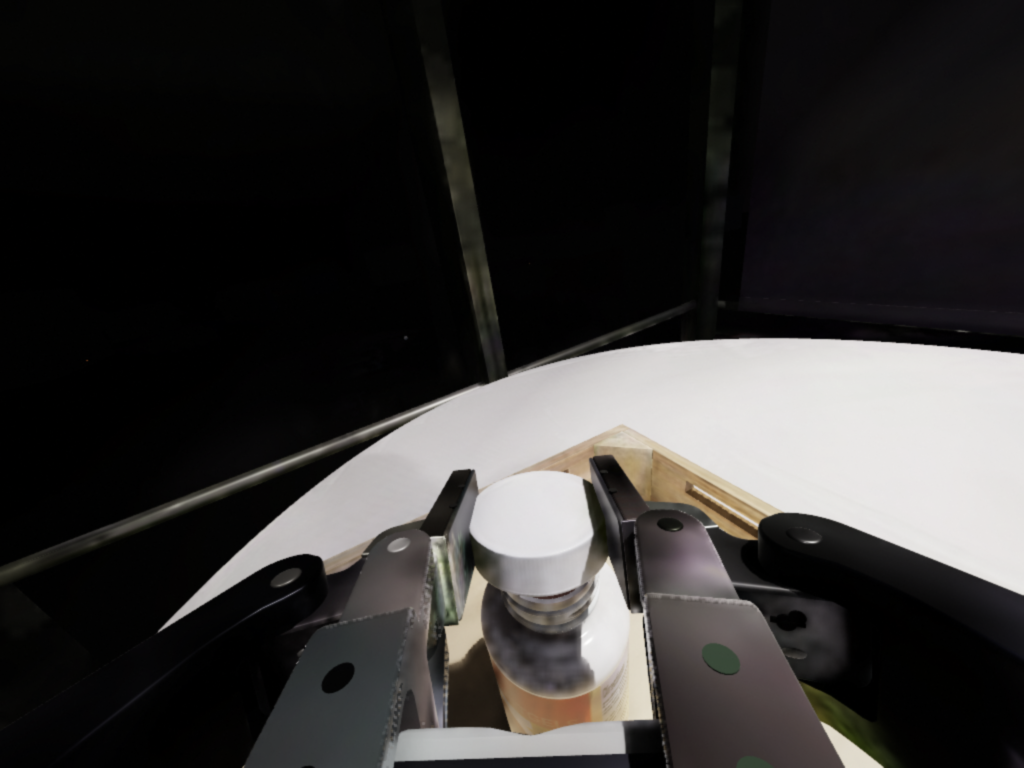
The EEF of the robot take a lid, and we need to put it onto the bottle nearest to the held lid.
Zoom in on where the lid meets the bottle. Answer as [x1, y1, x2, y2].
[330, 348, 750, 768]
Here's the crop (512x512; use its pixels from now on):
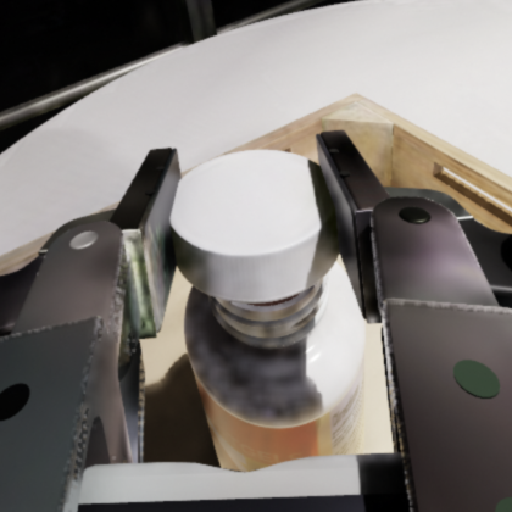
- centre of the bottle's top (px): (263, 252)
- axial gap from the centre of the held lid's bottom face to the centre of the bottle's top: 22.7 mm
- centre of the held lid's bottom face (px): (255, 233)
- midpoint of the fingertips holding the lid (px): (250, 175)
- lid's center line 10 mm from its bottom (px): (250, 196)
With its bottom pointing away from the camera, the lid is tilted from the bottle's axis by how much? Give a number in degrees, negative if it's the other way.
-10
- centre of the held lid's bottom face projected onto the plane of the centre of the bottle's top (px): (264, 295)
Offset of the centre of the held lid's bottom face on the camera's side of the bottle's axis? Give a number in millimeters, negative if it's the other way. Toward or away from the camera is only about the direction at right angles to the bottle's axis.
12.7
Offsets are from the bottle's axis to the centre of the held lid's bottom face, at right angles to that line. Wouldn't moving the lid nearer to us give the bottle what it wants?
No
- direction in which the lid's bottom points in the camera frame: [0.13, 0.96, 0.24]
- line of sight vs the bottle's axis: 39 degrees
